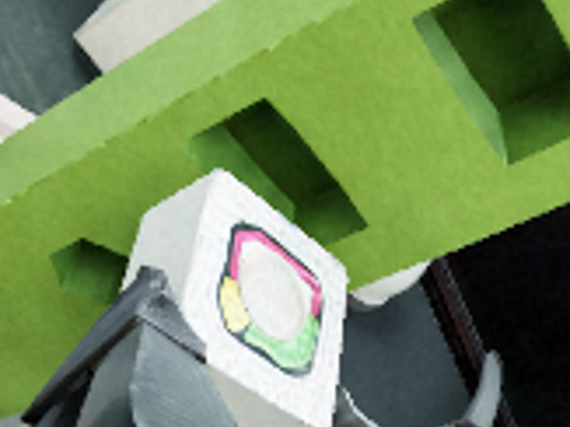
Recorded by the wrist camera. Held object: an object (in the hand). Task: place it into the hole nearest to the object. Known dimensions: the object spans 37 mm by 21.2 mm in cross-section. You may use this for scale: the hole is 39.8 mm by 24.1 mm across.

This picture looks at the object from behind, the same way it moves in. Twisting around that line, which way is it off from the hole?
Counterclockwise.
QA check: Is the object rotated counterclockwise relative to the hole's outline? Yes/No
Yes
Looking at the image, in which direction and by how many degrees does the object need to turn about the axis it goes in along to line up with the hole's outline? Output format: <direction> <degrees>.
clockwise 7
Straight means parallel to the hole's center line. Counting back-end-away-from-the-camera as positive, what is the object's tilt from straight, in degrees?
8 degrees
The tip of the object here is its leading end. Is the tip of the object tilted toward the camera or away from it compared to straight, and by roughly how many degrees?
Toward the camera, 8°
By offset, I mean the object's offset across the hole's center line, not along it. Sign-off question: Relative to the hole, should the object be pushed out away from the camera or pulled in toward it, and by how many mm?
Out away from the camera, 3.1 mm
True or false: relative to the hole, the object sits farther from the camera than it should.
False
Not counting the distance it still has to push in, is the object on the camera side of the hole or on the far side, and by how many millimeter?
On the camera side, 3.1 mm.
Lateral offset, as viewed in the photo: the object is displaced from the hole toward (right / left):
Left
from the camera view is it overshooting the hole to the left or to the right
to the left
